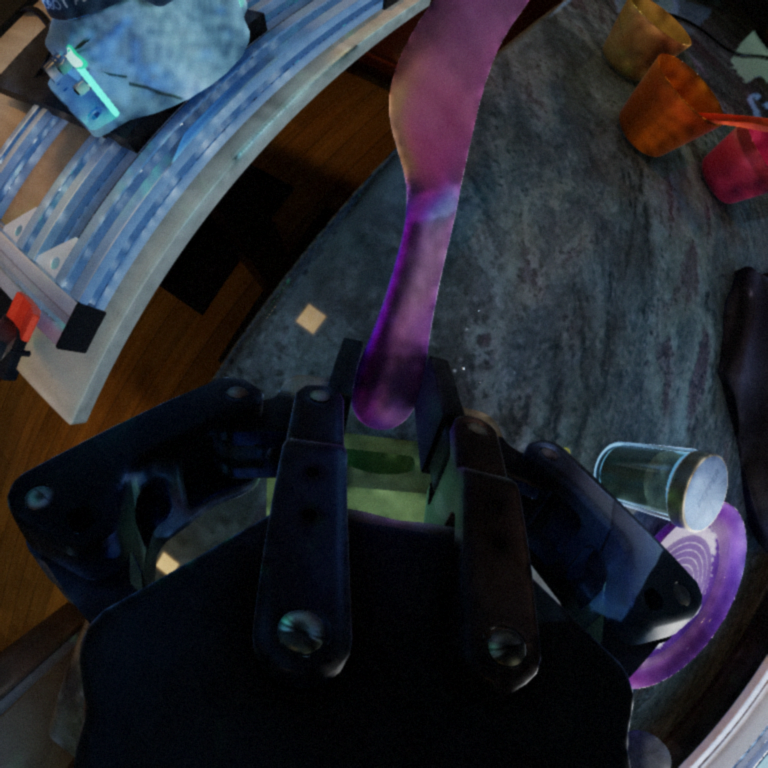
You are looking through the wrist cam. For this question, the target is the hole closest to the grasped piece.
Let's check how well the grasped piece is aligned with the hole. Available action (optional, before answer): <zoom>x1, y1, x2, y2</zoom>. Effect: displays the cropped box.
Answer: <zoom>170, 120, 570, 520</zoom>
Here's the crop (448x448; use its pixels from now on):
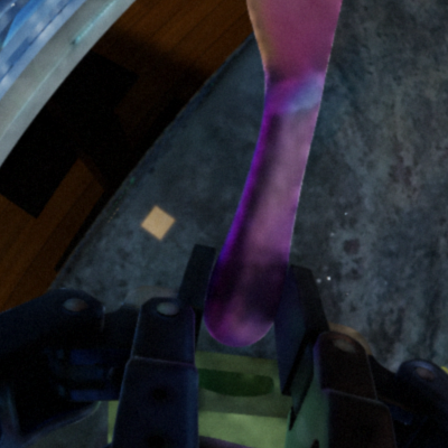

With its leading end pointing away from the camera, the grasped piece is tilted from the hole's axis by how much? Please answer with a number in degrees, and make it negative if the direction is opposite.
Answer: 10

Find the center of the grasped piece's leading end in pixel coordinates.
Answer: [234, 340]

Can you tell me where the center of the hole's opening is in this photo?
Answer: [235, 383]

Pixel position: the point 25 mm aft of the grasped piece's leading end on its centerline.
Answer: [248, 282]

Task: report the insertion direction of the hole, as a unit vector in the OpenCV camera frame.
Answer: [-0.21, 0.86, 0.48]

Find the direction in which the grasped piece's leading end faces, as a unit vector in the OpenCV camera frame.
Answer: [-0.18, 0.77, 0.62]

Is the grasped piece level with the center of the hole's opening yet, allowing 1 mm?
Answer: No

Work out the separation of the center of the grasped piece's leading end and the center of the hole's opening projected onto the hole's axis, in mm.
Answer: 17.0

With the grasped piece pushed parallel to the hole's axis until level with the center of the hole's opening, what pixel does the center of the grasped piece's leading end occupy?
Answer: [224, 378]

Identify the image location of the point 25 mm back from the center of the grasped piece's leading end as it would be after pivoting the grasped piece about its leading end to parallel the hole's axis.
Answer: [250, 275]
